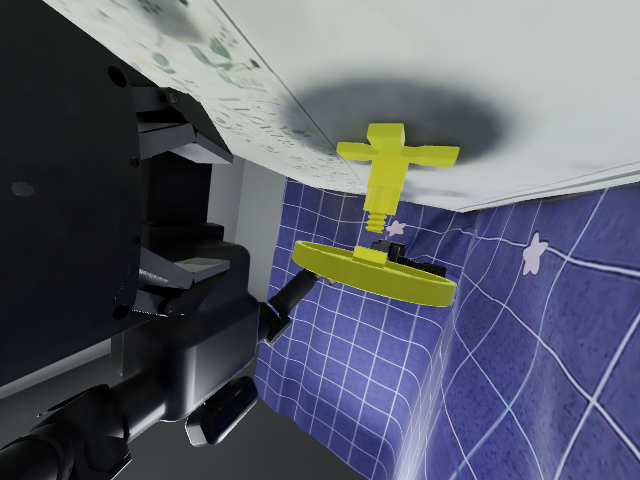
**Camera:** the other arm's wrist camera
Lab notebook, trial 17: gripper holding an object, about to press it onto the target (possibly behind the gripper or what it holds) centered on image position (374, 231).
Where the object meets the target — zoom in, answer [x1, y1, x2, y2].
[320, 210, 420, 310]
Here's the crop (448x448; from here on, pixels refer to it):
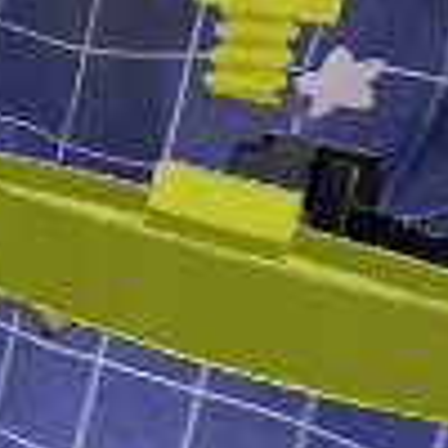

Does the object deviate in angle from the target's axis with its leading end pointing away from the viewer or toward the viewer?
Away

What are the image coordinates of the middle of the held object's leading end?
(229, 175)

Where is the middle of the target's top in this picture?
(244, 96)

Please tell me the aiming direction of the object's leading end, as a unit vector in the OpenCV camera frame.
[0.24, -0.97, -0.03]

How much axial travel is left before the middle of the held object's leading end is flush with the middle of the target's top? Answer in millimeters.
23.7 mm

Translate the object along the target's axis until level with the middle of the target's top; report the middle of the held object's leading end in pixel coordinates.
(248, 95)

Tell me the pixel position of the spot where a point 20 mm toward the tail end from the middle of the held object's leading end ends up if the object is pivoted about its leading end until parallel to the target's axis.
(213, 241)
